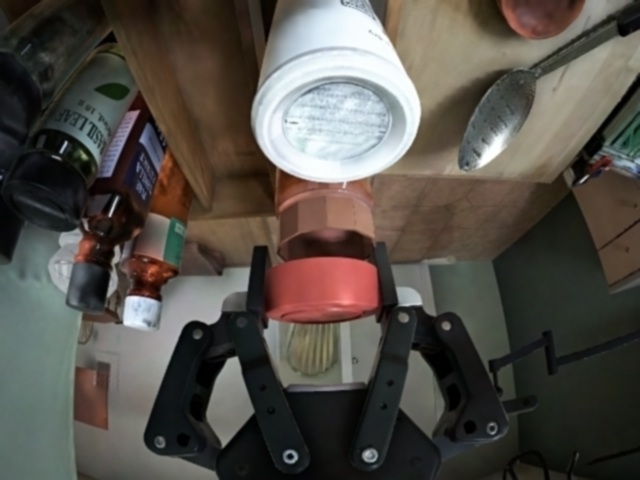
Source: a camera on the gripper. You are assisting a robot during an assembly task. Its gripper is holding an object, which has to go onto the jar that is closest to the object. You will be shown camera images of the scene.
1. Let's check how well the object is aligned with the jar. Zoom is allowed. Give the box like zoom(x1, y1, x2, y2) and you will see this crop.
zoom(210, 190, 420, 400)
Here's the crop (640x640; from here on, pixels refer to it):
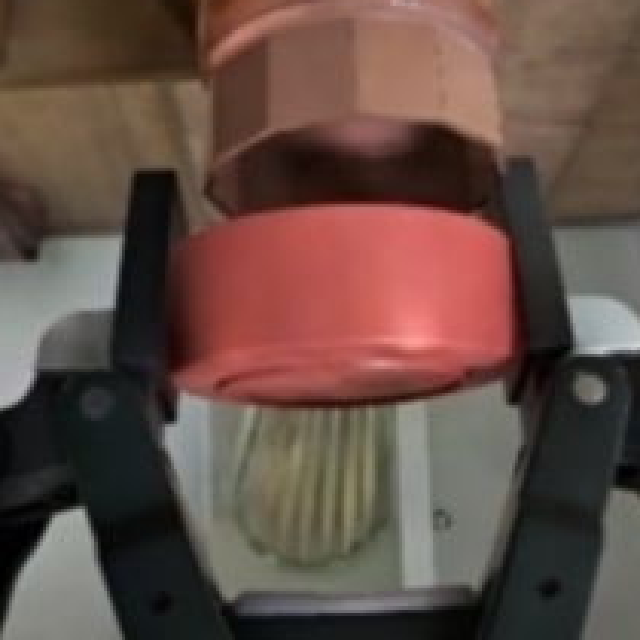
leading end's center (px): (337, 264)
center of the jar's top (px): (356, 187)
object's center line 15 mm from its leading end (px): (342, 355)
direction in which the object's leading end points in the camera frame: [-0.04, -0.91, 0.41]
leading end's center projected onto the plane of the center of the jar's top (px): (334, 200)
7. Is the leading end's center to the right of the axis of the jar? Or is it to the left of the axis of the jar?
left
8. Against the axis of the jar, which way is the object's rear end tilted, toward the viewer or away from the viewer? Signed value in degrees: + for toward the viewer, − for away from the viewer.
-2
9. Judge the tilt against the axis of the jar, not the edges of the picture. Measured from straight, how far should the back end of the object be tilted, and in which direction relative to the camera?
2°, toward the camera
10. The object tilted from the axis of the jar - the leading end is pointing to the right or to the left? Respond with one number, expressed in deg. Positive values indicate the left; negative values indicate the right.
0
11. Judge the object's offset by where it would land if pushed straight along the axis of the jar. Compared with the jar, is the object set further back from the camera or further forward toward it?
Further back
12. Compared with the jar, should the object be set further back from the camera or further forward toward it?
Further forward
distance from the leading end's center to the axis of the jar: 5.9 mm
